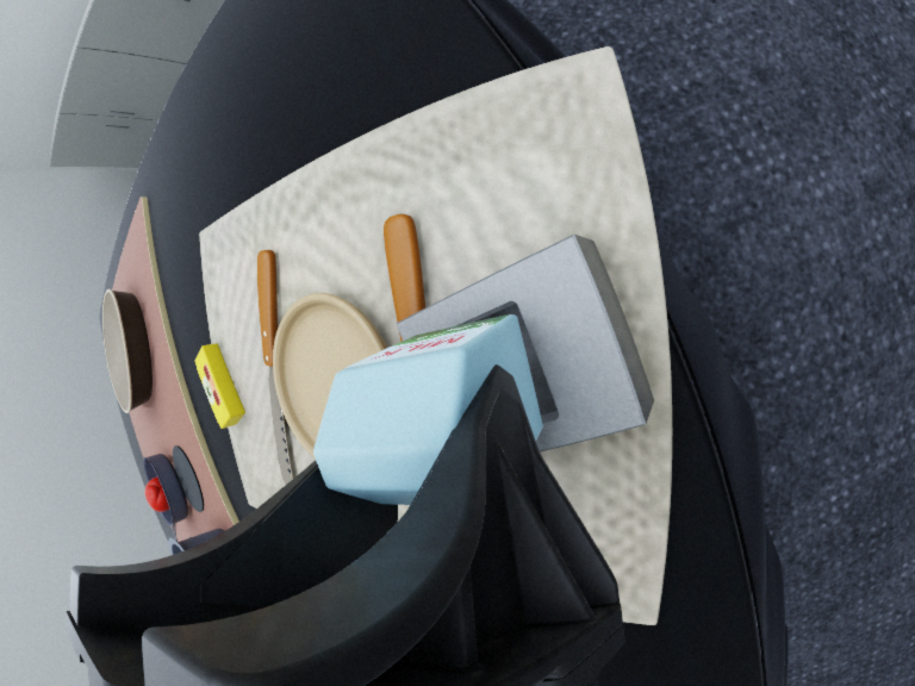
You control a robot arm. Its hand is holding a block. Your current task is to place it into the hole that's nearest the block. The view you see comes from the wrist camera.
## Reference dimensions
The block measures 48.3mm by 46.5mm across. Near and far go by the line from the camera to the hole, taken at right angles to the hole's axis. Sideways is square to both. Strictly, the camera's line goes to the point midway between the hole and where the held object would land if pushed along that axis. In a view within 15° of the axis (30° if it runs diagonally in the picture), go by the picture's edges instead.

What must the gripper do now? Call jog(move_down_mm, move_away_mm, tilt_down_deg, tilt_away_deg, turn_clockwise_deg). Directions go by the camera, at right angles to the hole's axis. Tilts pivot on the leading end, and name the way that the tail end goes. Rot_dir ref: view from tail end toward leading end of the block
jog(0.3, -0.2, -8, 6, -10)

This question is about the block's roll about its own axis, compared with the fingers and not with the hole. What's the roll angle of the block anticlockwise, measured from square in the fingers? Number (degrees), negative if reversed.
-9.8

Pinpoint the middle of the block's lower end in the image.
(478, 381)

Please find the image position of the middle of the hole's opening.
(488, 376)

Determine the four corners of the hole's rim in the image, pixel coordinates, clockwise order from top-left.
(424, 340), (515, 298), (560, 418), (464, 443)

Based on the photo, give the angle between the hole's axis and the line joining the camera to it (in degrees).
31.0

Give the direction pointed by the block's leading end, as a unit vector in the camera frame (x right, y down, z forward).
[0.38, -0.23, 0.89]

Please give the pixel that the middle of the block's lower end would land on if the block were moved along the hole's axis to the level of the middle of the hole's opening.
(487, 376)

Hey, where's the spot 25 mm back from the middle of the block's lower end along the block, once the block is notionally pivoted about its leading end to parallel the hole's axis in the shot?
(444, 396)
